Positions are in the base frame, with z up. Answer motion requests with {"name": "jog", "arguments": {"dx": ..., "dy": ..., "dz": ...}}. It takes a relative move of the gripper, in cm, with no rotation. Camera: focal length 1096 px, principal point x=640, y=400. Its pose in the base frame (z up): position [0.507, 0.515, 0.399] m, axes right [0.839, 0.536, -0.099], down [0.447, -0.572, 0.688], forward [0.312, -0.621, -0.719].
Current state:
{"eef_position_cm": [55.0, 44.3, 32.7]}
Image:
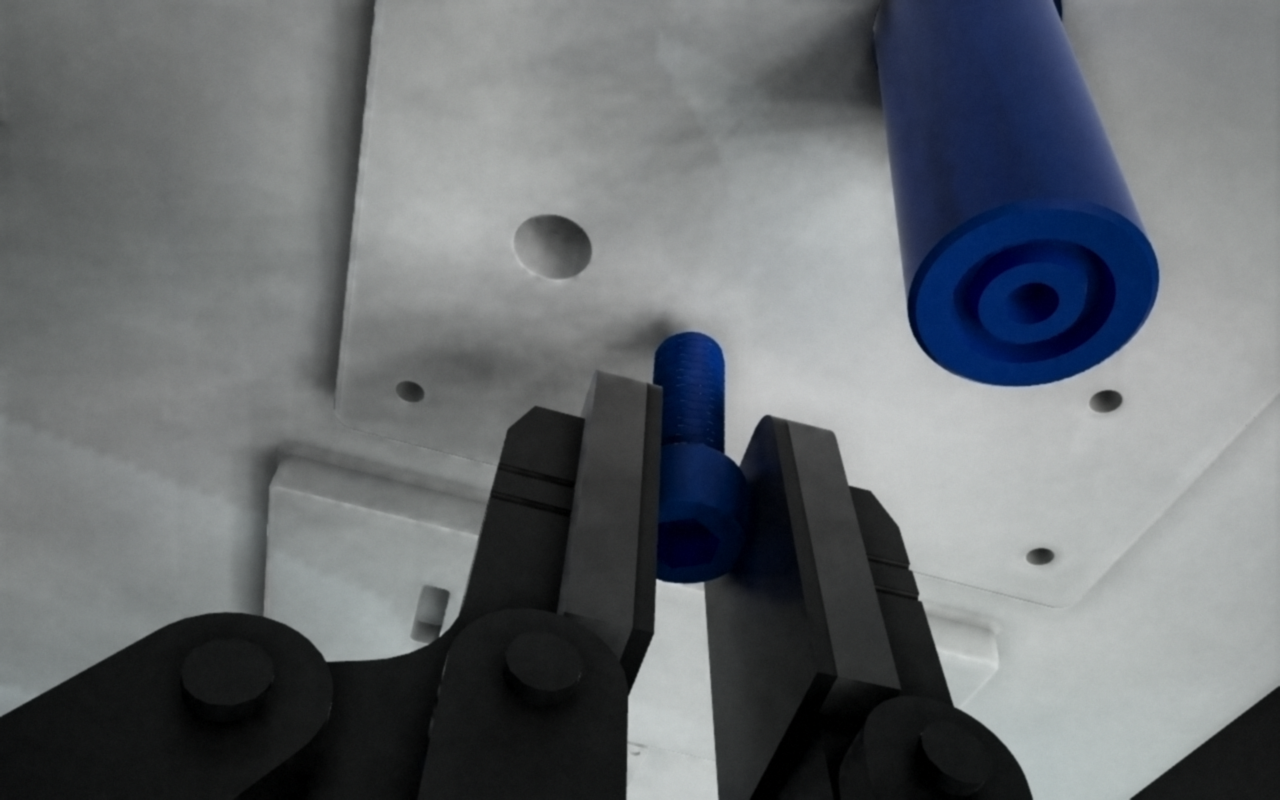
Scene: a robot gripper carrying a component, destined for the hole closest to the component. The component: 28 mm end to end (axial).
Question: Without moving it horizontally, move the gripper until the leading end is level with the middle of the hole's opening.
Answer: {"name": "jog", "arguments": {"dx": 0.0, "dy": 0.0, "dz": -0.6}}
